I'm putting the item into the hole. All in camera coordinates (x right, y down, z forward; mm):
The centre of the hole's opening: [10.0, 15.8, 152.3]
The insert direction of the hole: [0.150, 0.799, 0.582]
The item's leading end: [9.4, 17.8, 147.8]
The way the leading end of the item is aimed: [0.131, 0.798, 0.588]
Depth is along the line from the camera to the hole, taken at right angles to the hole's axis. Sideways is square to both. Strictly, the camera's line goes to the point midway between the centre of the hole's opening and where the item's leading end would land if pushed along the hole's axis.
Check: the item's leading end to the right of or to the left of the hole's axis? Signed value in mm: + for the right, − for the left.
-1
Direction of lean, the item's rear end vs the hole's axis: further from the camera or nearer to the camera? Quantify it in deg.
0 deg
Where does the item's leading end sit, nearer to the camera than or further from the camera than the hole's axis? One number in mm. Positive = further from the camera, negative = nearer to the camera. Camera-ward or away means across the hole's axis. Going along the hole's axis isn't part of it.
-5
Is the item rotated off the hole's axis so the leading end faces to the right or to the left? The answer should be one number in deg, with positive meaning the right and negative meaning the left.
-1
